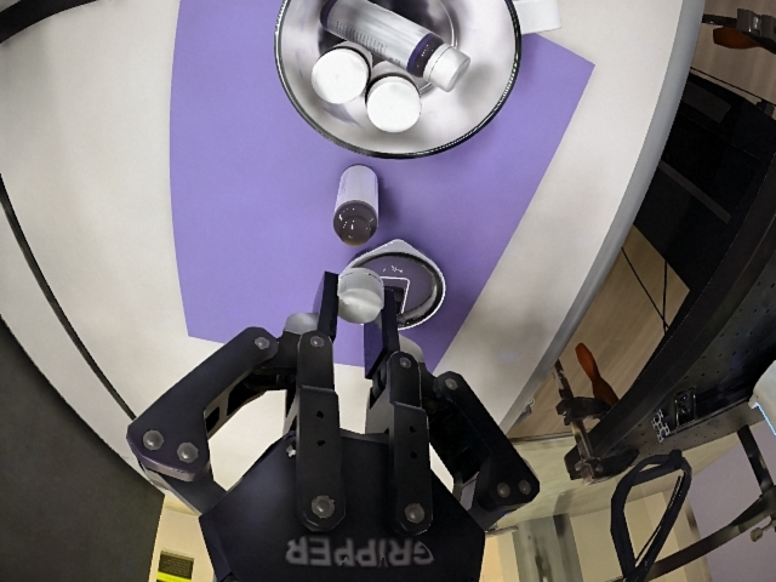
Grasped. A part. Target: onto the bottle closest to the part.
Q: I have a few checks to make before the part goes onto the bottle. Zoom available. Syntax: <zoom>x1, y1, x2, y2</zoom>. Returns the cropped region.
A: <zoom>300, 200, 430, 330</zoom>
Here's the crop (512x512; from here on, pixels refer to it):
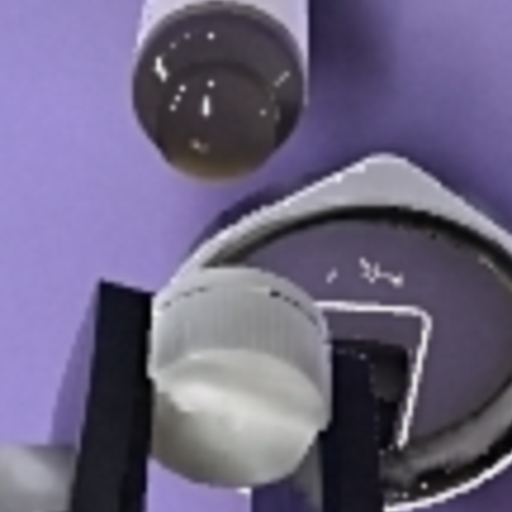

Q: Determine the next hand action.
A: Shift the part 3 mm left and 5 mm to the near side. Then guide it straight on.

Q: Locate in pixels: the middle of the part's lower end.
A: (233, 338)

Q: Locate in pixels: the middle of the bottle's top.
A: (215, 133)

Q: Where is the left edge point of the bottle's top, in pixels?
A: (153, 129)

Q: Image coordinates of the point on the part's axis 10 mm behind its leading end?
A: (231, 401)

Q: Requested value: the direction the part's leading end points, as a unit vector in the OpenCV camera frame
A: [-0.04, -0.68, 0.73]

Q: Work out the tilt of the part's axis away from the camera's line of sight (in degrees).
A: 42°

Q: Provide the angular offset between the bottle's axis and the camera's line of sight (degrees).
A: 33°

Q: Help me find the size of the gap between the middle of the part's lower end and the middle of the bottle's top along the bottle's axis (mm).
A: 35 mm

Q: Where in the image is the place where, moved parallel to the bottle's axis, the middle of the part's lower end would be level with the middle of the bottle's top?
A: (240, 163)

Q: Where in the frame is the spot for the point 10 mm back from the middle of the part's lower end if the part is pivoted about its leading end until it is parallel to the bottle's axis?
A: (230, 400)
